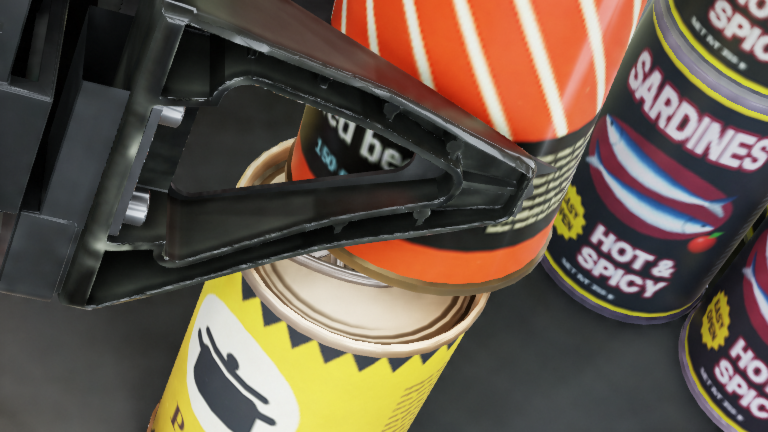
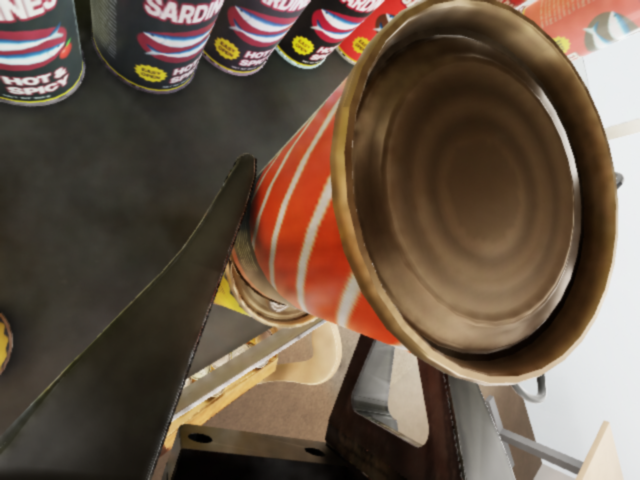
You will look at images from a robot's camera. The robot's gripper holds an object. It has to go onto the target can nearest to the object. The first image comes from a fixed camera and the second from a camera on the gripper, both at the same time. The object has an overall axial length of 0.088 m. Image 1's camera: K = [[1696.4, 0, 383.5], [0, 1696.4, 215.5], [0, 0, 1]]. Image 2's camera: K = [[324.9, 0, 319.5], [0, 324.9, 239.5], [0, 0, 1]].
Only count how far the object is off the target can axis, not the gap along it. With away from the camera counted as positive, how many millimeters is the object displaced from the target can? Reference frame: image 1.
8 mm
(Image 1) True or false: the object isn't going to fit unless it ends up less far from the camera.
True
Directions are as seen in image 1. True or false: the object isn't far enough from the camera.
False
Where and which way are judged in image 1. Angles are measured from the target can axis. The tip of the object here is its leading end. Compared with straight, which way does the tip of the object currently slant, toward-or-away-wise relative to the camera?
Toward the camera
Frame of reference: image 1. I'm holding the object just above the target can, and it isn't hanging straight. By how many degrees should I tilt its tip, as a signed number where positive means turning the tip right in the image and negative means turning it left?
-6°
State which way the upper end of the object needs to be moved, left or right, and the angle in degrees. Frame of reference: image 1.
Right, 6 degrees
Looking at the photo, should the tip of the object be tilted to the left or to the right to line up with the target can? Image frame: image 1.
To the left.
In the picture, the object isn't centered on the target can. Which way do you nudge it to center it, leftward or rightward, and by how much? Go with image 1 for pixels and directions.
Leftward, 6 mm
